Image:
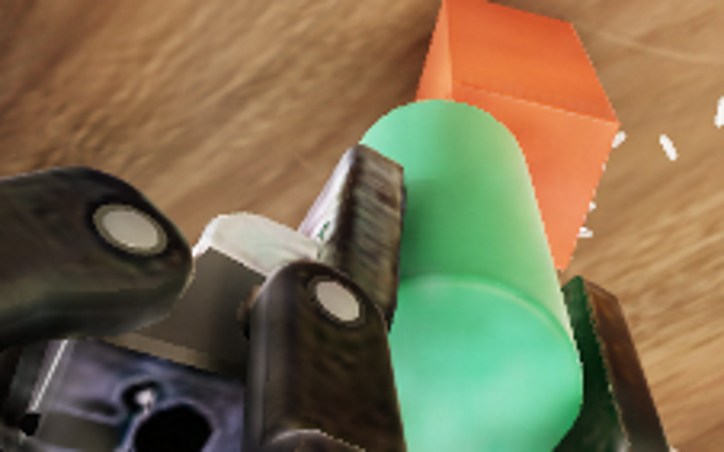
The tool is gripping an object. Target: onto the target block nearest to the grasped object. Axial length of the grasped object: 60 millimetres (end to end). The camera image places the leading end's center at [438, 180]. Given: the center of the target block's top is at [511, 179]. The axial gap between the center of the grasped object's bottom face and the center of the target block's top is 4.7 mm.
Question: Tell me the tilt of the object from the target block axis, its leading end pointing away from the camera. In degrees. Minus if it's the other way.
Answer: 1
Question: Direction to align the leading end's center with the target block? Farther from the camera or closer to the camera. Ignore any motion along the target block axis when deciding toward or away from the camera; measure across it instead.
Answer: Farther
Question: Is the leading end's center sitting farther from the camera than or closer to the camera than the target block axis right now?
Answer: Closer
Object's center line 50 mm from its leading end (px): [444, 350]
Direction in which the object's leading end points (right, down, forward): [0.07, -0.37, 0.93]
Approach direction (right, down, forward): [0.07, -0.38, 0.92]
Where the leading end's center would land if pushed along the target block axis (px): [438, 169]
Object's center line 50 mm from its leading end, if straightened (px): [443, 354]
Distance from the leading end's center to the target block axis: 12.3 mm
